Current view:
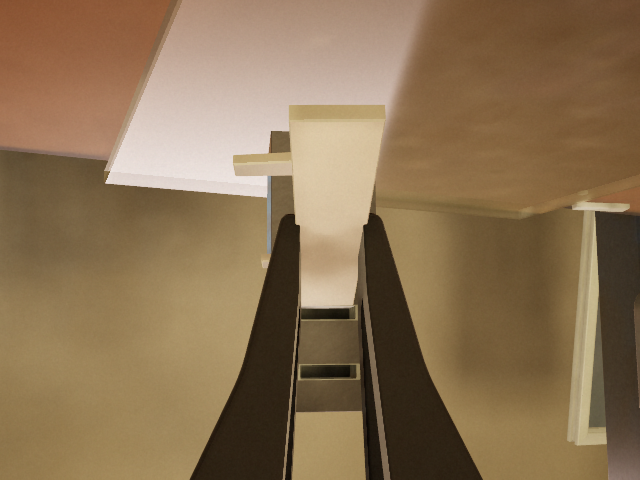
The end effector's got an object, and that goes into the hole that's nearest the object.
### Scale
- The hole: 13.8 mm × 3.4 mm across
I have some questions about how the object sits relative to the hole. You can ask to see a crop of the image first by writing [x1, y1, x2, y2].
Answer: [250, 230, 390, 370]
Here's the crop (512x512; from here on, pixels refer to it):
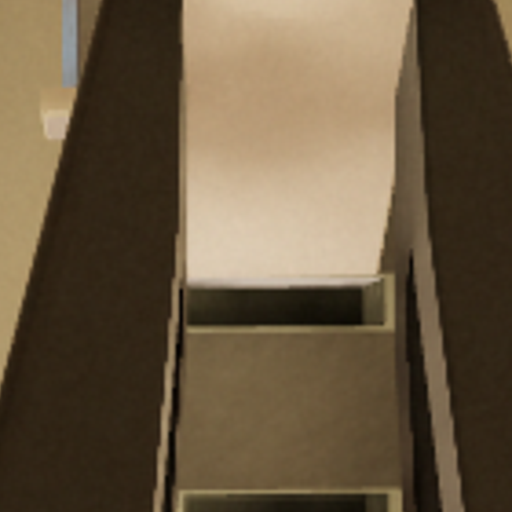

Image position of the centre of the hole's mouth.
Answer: (284, 302)

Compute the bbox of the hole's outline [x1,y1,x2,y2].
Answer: [182, 276, 386, 327]

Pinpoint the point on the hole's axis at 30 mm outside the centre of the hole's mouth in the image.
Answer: (344, 273)

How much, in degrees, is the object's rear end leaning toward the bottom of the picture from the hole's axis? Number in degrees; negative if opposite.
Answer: -13

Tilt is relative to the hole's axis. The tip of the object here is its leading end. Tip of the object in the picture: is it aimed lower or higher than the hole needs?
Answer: lower

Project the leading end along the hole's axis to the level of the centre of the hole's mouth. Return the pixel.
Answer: (279, 260)

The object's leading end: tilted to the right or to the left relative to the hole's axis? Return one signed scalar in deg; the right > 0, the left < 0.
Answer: +6

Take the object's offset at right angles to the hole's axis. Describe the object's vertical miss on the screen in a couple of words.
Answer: Too far up

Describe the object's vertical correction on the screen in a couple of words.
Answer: Move it down

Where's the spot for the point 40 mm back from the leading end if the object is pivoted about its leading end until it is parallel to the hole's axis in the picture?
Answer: (366, 204)

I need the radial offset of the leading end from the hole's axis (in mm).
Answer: 3 mm

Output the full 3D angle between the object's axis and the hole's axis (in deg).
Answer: 14°
